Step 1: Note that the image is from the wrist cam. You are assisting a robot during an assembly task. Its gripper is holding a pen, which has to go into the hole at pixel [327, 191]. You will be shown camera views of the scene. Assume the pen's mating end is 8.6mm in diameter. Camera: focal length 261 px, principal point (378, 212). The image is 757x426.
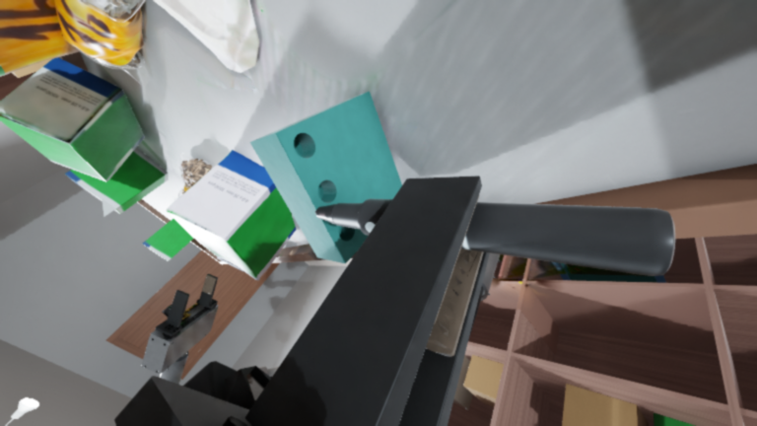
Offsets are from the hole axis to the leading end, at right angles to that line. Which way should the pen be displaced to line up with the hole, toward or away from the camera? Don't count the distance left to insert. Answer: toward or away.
away
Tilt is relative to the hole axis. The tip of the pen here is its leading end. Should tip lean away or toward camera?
away
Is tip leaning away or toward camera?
toward
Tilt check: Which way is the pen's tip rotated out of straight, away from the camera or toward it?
The tip is rotated 4° toward the camera.
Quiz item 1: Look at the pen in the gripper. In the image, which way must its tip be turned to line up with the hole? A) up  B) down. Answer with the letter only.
B
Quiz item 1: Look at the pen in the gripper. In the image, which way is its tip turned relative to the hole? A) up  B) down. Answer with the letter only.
A
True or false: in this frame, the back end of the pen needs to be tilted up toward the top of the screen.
True
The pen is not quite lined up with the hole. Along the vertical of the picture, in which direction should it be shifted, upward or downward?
Upward
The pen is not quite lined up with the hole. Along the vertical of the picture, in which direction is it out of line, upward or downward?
Downward
